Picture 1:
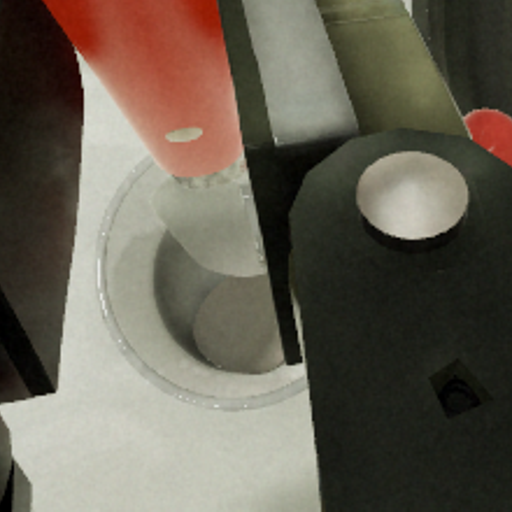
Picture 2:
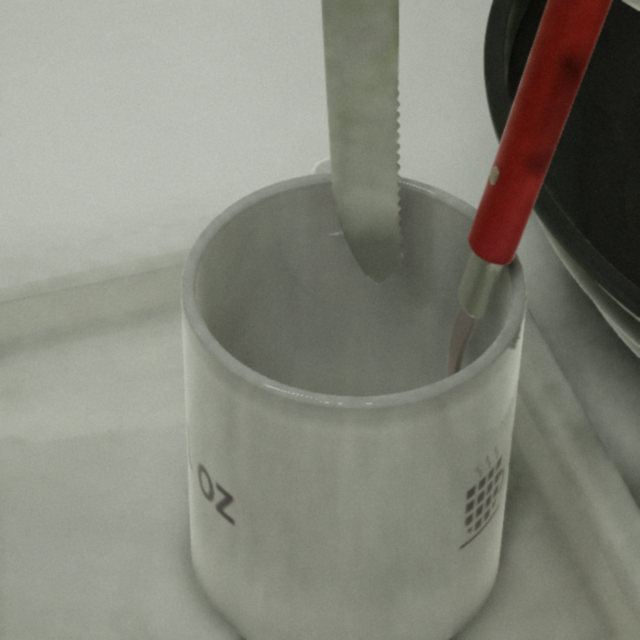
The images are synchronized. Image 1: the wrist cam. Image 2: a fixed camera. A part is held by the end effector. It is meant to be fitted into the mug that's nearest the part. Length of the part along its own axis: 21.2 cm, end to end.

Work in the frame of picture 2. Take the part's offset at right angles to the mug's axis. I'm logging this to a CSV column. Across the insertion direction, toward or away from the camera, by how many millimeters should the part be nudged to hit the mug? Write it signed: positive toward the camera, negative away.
-2.8

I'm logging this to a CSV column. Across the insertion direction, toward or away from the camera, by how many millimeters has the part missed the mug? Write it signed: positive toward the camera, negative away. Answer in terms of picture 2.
2.8

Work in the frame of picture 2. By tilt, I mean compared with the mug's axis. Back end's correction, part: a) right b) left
a

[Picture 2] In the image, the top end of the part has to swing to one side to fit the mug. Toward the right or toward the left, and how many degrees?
Toward the right, 3.3°

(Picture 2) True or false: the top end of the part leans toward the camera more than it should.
False

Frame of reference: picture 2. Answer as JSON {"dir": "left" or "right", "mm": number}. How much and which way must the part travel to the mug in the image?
{"dir": "left", "mm": 6.1}
